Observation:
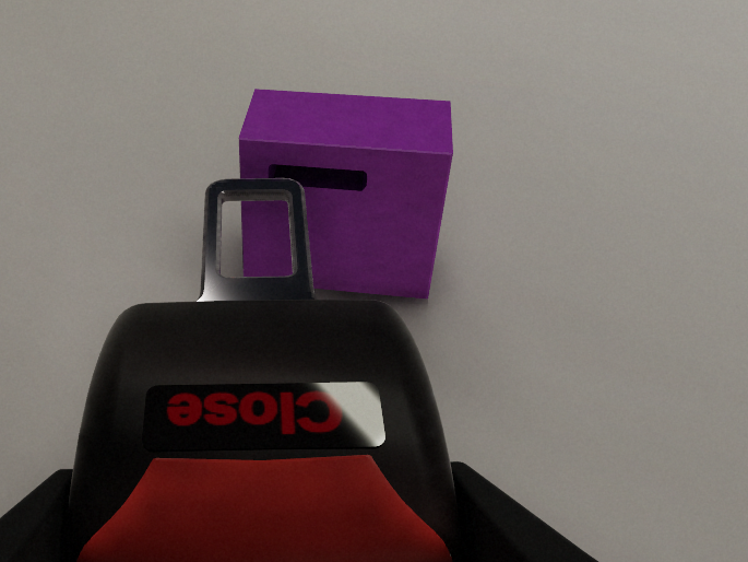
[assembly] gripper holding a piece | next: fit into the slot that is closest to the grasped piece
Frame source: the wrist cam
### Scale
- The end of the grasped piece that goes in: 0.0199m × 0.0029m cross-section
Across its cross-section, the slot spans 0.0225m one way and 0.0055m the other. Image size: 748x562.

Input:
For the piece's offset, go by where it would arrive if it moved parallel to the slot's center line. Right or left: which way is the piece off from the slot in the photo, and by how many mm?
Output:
Left, 12.9 mm
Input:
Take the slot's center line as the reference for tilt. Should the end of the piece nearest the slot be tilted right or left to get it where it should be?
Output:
right
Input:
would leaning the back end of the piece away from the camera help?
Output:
no
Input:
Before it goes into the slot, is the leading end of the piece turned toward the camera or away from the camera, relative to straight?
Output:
toward
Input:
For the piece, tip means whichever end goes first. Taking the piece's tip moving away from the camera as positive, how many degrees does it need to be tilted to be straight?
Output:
2°
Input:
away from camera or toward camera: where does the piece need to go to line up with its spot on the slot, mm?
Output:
away from camera, 8.1 mm
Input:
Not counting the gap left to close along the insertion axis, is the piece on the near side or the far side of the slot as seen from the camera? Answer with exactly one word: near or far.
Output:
near
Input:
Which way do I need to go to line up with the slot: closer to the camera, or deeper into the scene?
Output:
Deeper into the scene.
